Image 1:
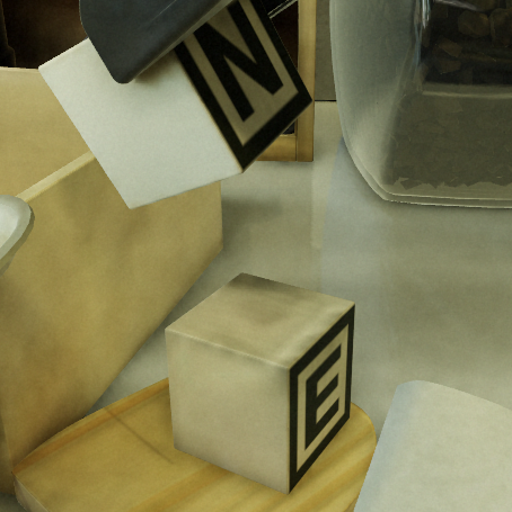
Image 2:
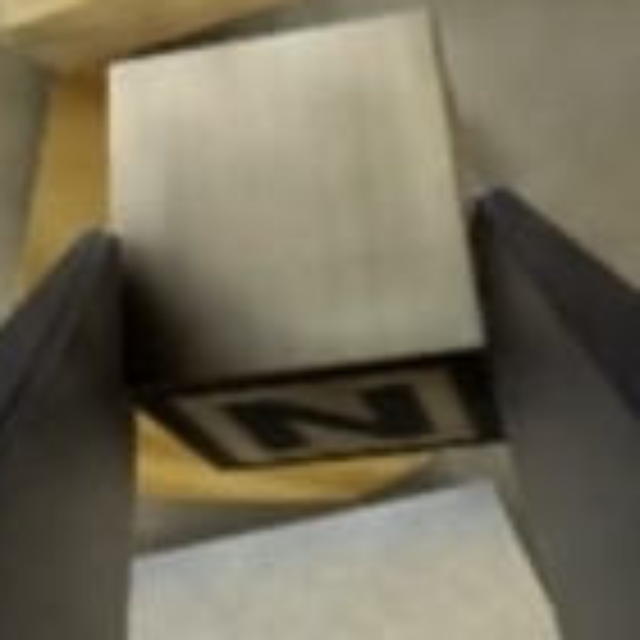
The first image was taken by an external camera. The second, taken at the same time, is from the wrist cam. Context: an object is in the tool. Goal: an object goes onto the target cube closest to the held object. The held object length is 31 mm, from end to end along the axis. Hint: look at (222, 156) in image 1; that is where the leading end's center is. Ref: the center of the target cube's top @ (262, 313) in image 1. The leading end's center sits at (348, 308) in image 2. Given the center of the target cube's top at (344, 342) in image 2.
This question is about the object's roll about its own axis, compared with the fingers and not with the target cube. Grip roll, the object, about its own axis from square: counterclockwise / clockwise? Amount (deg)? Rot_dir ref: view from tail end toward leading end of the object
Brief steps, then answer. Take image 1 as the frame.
Across its leading end, its midline runs from (170, 174) to (282, 135)
Square in the fingers, that would run from (170, 175) to (282, 135)
So it's rolled about 1° clockwise
Answer: Clockwise, 1°
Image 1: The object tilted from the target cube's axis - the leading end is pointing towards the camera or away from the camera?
Towards
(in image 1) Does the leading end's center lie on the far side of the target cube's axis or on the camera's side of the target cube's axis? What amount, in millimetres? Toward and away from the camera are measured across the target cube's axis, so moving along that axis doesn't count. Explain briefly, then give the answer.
Leading end at (222, 156), target cube at (262, 313)
Gap along the axis ≈ 33.2 mm
Pushed straight on, it lands at (227, 306)
Its miss has a component of 7.7 px away from the camera
Scale that way ≈ 2.41 px/mm
Offset = 7.7 / 2.41 = 3.2 mm
Answer: Far side, 3.2 mm
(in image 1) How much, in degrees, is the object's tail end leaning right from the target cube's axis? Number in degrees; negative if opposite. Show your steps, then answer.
Leading end at (222, 156)
20 mm back along its center line: (169, 62)
If it were straight, that would be at (219, 50)
The difference has a component of 51.5 px left
At about 5.53 px/mm, that's 51.5 / 5.53 = 9.3 mm
Its tail end leans asin(9.3 / 20) = 28° that way, so its leading end points right
Answer: -28
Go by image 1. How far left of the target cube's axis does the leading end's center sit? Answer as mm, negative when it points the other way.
7.3
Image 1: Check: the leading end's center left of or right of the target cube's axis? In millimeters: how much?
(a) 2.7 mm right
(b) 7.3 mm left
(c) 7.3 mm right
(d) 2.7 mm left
b
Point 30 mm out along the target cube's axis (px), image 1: (261, 177)
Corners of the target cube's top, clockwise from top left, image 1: (163, 326), (241, 269), (356, 301), (288, 369)
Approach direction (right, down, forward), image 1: [0.01, 0.90, 0.44]
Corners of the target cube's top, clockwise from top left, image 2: (216, 237), (446, 215), (474, 451), (239, 472)
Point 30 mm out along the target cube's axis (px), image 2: (367, 382)
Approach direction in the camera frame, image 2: [0.03, 0.12, 0.99]
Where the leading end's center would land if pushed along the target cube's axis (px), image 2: (327, 280)
